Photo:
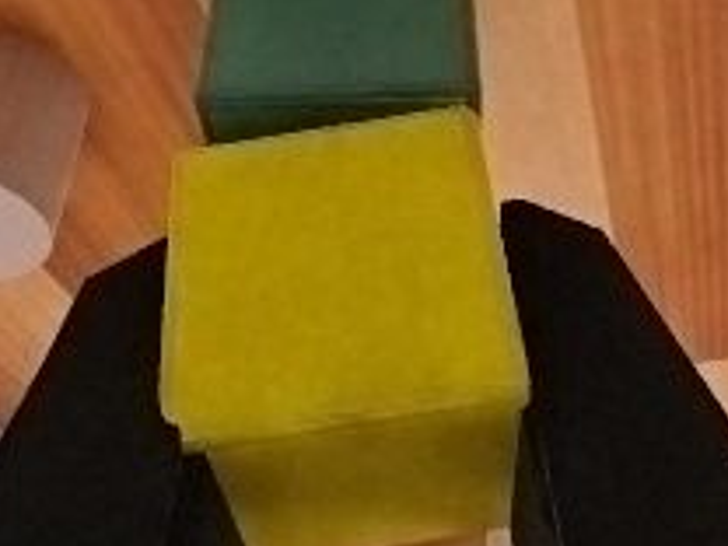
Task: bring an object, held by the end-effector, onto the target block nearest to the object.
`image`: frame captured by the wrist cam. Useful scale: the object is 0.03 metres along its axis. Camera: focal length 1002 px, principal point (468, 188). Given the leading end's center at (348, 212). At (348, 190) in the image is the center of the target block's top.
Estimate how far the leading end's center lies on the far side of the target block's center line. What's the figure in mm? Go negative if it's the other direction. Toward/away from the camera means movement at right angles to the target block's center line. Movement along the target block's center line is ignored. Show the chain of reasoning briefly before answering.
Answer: Leading end at (348, 212), target block at (348, 190)
Gap along the axis ≈ 3.2 mm
Pushed straight on, it lands at (349, 188)
Its miss has a component of 1.9 px nearer to the camera
Scale that way ≈ 6.03 px/mm
Offset = 1.9 / 6.03 = 0.3 mm
Answer: -0.3

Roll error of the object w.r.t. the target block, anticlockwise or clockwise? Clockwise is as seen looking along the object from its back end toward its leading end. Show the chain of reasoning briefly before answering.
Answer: Across its leading end, its midline runs from (211, 235) to (485, 190)
Matched to the target block, that would run from (208, 227) to (485, 198)
So it's rolled about 5° anticlockwise
Answer: Anticlockwise

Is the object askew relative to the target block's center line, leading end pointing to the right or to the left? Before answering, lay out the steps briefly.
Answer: Leading end at (348, 212)
30 mm back along its center line: (371, 488)
If it were straight, that would be at (338, 490)
The difference has a component of 32.8 px to the right
At about 11.86 px/mm, that's 32.8 / 11.86 = 2.8 mm
Its back end leans asin(2.8 / 30) = 5° that way, so its leading end points to the left
Answer: Left

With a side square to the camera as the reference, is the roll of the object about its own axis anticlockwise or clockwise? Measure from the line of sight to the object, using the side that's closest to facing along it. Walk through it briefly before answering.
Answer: Across its leading end, its midline runs from (211, 235) to (485, 190)
Square to the camera, that would run from (207, 224) to (485, 201)
So it's rolled about 7° anticlockwise
Answer: Anticlockwise

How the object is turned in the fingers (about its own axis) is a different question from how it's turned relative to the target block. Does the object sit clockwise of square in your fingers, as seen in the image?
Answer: No

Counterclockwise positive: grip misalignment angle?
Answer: +6°
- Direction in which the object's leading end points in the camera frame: [-0.14, -0.76, 0.63]
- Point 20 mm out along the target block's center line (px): (342, 355)
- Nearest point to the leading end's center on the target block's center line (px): (347, 214)
